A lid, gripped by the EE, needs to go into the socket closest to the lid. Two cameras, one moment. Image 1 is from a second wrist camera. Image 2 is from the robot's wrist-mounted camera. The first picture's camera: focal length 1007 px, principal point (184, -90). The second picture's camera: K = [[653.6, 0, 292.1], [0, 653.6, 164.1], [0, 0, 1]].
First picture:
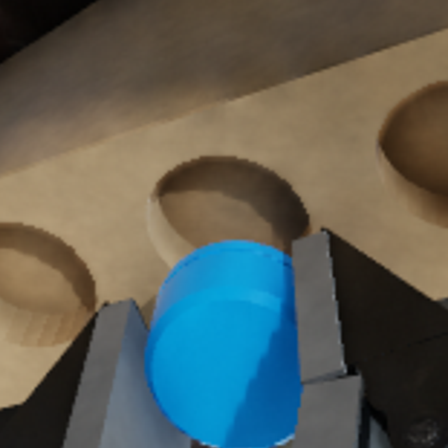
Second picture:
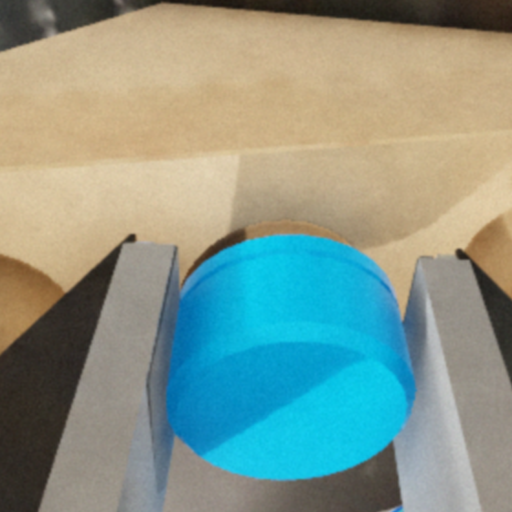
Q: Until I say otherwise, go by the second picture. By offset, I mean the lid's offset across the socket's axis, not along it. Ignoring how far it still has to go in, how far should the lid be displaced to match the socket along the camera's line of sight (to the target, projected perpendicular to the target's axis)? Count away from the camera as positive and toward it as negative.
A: +8.9 mm
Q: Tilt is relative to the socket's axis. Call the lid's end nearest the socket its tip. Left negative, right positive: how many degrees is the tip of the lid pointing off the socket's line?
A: 9°
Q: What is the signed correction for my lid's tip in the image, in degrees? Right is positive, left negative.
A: -9°
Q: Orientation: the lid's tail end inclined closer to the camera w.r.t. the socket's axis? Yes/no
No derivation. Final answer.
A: No
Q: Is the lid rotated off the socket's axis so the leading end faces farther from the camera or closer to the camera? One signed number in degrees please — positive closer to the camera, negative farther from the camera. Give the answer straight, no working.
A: 6
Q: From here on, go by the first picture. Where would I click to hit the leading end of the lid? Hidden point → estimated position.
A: (241, 318)
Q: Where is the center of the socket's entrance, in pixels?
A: (227, 226)
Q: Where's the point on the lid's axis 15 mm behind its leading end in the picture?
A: (235, 374)
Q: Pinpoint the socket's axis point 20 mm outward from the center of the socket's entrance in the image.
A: (210, 304)
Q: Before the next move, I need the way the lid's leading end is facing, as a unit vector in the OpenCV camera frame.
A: [0.12, -0.19, 0.97]
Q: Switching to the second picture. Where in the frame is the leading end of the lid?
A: (286, 315)
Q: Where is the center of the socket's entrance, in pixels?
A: (274, 301)
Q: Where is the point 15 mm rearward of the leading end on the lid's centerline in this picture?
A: (292, 413)
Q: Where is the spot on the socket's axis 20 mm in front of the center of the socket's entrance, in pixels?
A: (298, 396)
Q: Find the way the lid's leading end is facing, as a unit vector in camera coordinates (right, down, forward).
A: [-0.05, -0.58, 0.82]
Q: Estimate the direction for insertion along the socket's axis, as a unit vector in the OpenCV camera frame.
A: [-0.18, -0.46, 0.87]
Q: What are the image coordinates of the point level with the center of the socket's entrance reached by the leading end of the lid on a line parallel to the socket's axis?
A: (271, 255)
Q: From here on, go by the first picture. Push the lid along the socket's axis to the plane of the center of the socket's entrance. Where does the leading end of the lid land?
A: (250, 263)
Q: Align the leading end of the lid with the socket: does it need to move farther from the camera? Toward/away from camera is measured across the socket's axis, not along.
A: No
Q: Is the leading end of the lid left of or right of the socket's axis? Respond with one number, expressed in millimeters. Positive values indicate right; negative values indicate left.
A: 5.5
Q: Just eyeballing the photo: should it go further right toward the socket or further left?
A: It should go further left.
